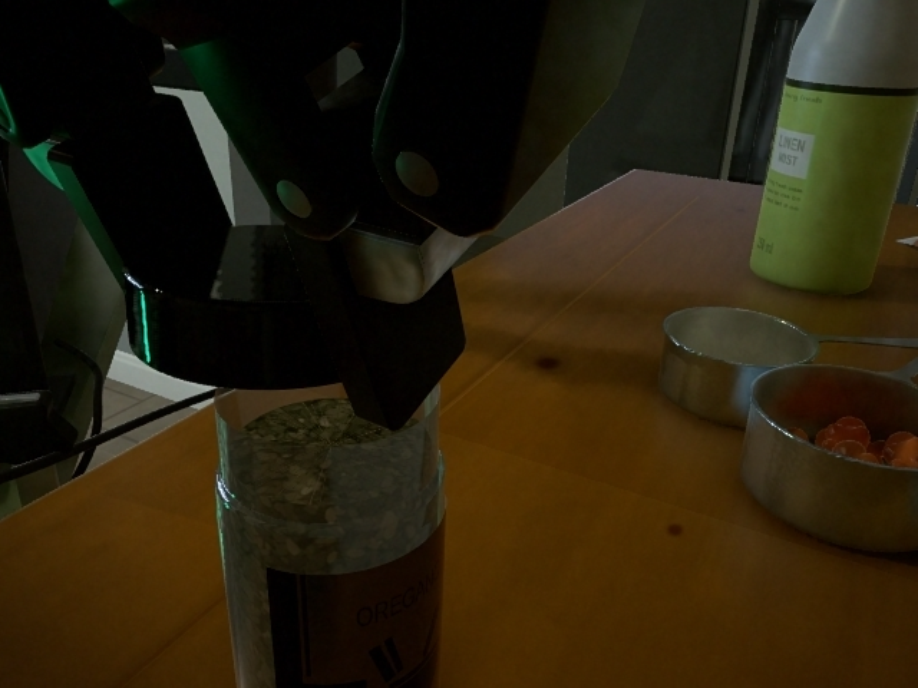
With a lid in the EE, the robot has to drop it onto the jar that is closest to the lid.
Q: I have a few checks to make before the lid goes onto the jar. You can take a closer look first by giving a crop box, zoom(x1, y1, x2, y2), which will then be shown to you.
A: zoom(0, 118, 570, 688)
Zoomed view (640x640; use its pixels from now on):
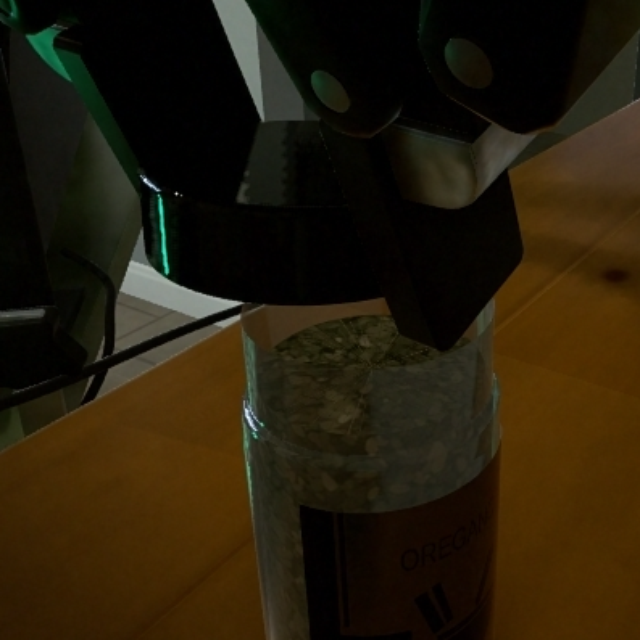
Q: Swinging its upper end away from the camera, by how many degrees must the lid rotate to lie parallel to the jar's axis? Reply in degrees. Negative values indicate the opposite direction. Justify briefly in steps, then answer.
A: If it were straight, the lid would be seen about 67° from end-on
It's seen about 68° from end-on
Its upper end leans 68 - 67 = 1° away from the camera, so its leading end points towards the camera
Answer: -1
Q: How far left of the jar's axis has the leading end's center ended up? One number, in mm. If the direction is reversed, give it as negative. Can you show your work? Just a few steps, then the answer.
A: Leading end at (310, 240), jar at (372, 367)
Gap along the axis ≈ 24.4 mm
Pushed straight on, it lands at (320, 381)
Its miss has a component of 53.0 px left
Scale that way ≈ 6.33 px/mm
Offset = 53.0 / 6.33 = 8.4 mm
Answer: 8.4
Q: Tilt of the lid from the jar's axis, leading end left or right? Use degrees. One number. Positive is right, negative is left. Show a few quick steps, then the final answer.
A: Leading end at (310, 240)
10 mm back along its center line: (309, 175)
If it were straight, that would be at (306, 176)
The difference has a component of 3.0 px right
At about 7.19 px/mm, that's 3.0 / 7.19 = 0.4 mm
Its upper end leans asin(0.4 / 10) = 2° that way, so its leading end points left
Answer: -2
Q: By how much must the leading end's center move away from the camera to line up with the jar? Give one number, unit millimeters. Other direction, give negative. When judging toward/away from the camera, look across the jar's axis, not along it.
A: 2.9
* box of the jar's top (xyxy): [254, 314, 485, 435]
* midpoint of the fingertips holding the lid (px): (337, 255)
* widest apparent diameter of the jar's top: 232 px
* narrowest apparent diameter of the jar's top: 121 px
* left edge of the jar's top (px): (254, 376)
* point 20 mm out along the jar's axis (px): (368, 256)
